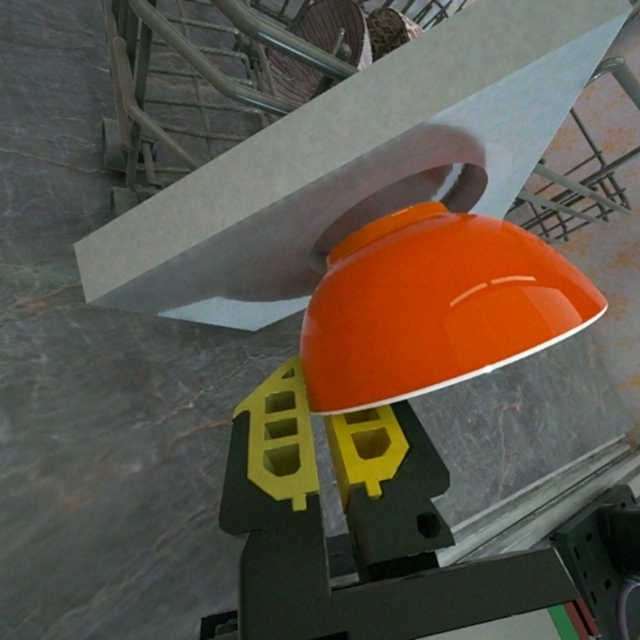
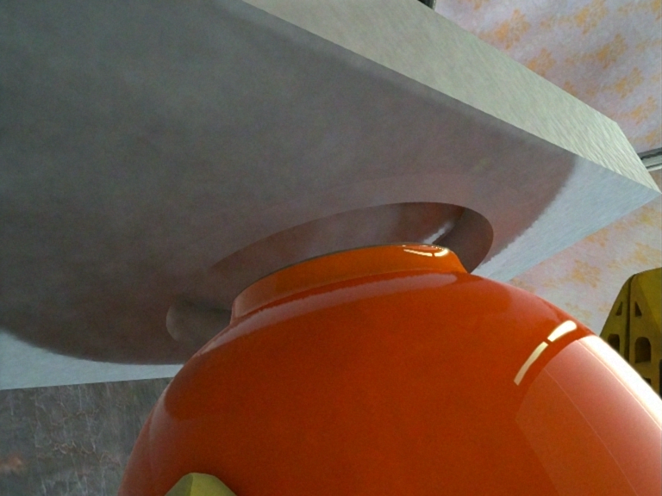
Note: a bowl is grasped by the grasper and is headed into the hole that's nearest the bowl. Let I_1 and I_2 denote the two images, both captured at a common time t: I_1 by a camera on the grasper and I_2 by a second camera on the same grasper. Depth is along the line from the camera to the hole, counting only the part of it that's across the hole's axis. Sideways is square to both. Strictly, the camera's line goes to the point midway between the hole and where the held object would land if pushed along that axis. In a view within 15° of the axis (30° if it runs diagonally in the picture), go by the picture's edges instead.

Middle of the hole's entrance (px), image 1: [394, 231]
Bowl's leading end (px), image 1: [382, 235]
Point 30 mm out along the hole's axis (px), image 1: [420, 289]
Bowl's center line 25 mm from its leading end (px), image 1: [404, 287]
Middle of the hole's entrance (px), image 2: [335, 294]
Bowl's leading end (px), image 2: [345, 286]
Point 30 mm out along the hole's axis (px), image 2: [370, 408]
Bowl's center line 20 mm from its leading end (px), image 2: [363, 369]
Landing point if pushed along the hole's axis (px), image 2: [342, 275]
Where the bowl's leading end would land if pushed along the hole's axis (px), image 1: [379, 229]
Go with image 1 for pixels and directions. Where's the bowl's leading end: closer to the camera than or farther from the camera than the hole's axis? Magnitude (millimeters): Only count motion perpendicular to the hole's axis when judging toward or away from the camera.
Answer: 10.5 mm closer
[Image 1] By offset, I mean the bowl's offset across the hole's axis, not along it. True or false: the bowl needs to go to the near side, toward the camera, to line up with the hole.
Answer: False
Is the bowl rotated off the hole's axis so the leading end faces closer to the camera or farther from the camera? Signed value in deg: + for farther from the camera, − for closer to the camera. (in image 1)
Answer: -6.7
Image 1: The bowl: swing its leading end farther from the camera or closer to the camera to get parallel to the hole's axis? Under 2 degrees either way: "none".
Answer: Farther
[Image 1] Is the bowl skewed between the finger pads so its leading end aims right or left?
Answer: Left
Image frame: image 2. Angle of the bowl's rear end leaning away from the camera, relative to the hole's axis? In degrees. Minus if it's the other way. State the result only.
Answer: 4.5
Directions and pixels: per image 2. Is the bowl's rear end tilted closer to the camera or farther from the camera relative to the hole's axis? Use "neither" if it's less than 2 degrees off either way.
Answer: Farther
